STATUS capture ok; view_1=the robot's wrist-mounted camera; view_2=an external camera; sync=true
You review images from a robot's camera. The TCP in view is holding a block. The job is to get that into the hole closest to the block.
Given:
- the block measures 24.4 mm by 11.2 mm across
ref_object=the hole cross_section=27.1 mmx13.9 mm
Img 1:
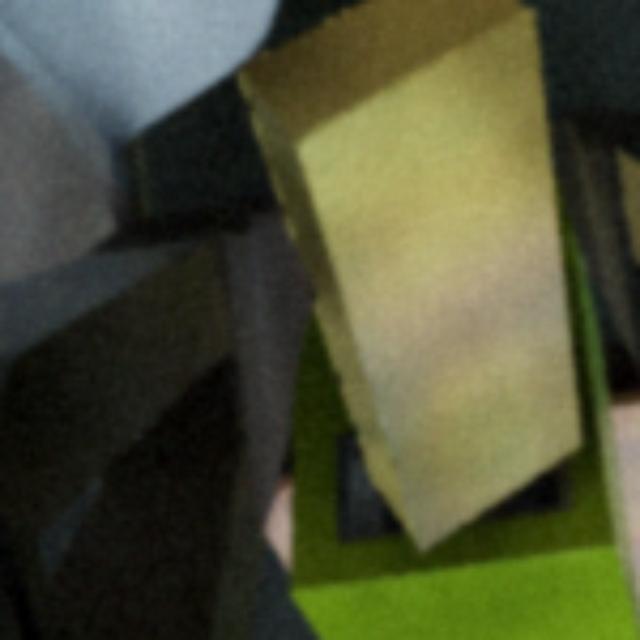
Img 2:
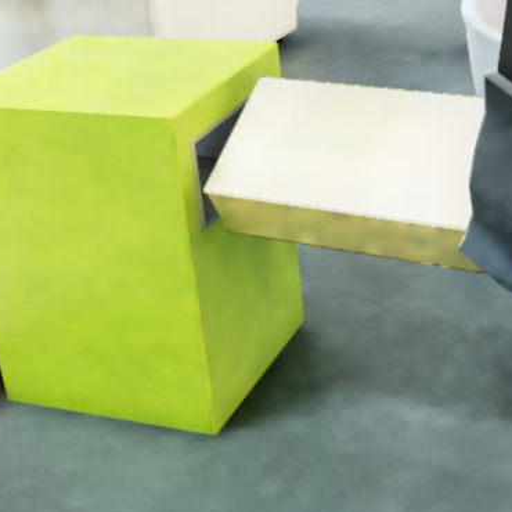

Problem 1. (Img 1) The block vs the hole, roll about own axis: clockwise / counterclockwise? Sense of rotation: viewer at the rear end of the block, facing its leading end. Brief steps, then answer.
Across its leading end, its midline runs from [397, 521] to [557, 416]
Matched to the hole, that would run from [383, 478] to [575, 457]
So it's rolled about 30° counterclockwise
So: Counterclockwise
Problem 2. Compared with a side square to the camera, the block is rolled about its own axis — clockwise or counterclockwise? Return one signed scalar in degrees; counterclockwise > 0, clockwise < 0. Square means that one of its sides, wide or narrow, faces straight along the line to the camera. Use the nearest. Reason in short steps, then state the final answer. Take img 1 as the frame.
Across its leading end, its midline runs from [397, 521] to [557, 416]
Square to the camera, that would run from [384, 489] to [573, 447]
So it's rolled about 23° counterclockwise
So: 23
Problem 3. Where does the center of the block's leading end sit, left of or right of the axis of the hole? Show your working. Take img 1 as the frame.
Leading end at [479, 468], hole at [451, 471]
Gap along the axis ≈ 3.4 mm
Pushed straight in, it lands at [483, 480]
Its miss has a component of 26.8 px right
Scale that way ≈ 7.82 px/mm
Offset = 26.8 / 7.82 = 3.4 mm
So: Right
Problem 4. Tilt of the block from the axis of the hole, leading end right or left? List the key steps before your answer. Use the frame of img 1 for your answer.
Leading end at [479, 468]
50 mm back along its center line: [425, 224]
If it were straight, that would be at [388, 237]
The difference has a component of 39.8 px right
At about 9.95 px/mm, that's 39.8 / 9.95 = 4.0 mm
Its rear end leans asin(4.0 / 50) = 5° that way, so its leading end points left
So: Left
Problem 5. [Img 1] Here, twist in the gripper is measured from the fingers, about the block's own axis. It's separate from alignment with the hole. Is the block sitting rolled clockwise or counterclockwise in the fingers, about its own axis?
Counterclockwise
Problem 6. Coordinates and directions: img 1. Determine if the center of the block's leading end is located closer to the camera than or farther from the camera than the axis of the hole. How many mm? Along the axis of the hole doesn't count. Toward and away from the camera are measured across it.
3.0 mm closer
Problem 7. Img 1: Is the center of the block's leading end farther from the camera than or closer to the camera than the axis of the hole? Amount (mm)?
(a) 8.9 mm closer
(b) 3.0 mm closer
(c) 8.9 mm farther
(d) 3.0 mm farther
b
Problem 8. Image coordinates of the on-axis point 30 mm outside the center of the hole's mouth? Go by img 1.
[399, 349]
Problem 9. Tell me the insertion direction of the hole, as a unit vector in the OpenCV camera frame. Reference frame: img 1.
[0.20, 0.63, 0.75]
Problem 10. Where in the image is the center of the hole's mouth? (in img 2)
[236, 154]
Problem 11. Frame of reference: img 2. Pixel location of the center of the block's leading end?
[242, 153]
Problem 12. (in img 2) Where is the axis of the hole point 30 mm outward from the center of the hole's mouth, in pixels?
[405, 166]
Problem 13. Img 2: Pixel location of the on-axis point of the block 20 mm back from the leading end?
[353, 167]
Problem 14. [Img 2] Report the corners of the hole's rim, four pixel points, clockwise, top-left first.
[194, 143], [264, 89], [271, 163], [205, 224]
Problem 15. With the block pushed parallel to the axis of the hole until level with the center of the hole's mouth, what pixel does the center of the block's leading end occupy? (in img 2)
[224, 152]
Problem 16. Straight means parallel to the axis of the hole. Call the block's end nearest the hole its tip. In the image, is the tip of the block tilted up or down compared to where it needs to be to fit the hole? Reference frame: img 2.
up
